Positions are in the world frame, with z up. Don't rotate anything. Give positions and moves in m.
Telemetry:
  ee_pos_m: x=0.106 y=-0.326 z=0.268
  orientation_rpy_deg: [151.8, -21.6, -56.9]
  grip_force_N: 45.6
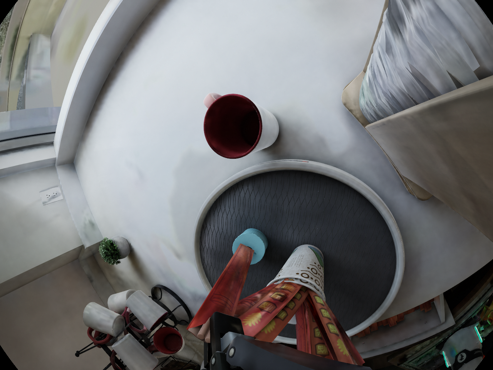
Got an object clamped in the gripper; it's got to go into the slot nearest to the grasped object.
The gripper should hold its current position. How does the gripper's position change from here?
x=0.000 y=0.000 z=0.000
